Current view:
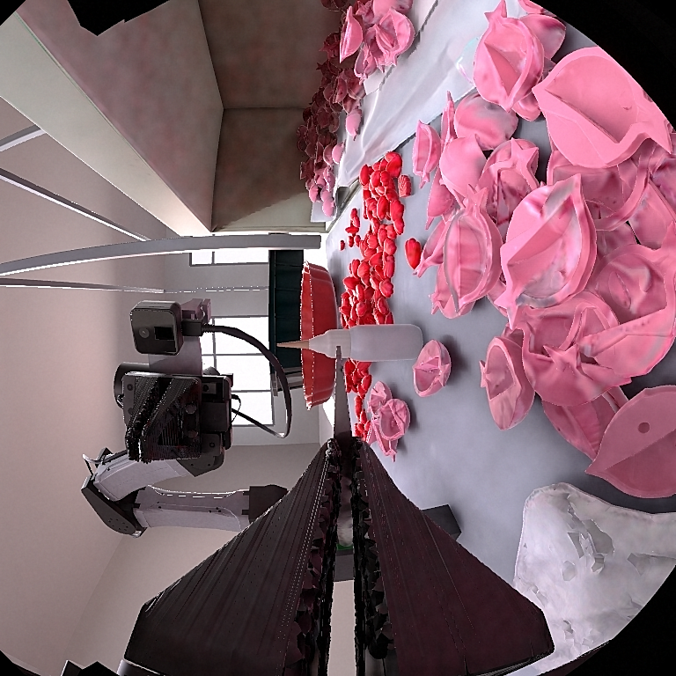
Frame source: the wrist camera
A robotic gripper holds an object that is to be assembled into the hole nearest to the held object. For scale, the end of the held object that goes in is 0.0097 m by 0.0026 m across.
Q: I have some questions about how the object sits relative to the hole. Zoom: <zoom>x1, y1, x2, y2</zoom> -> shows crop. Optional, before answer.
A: <zoom>310, 480, 410, 580</zoom>
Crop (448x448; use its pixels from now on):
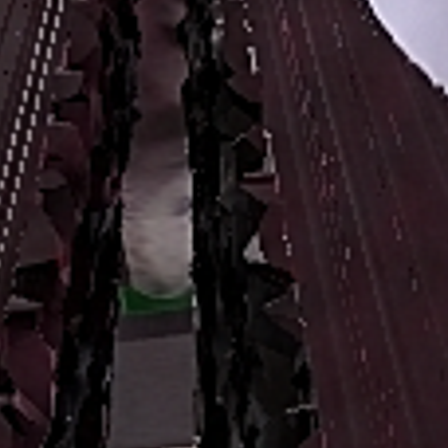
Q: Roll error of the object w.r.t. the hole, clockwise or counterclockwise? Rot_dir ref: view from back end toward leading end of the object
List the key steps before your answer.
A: Across its leading end, its midline runs from (143, 290) to (198, 288)
Matched to the hole, that would run from (144, 294) to (198, 284)
So it's rolled about 9° clockwise
So: Clockwise
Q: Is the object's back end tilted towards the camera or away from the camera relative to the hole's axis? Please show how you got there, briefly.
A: If it were straight, the object would be seen about 27° from end-on
It's seen about 22° from end-on
Its back end leans 27 - 22 = 5° towards the camera, so its leading end points away from the camera
So: Towards
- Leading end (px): (171, 289)
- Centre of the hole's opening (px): (170, 295)
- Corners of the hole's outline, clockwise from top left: (122, 288), (213, 277), (219, 302), (127, 313)
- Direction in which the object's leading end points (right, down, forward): [0.04, 0.86, 0.51]
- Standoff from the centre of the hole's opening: 1.6 mm
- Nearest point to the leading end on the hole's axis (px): (172, 289)
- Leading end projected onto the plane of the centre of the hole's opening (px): (169, 295)
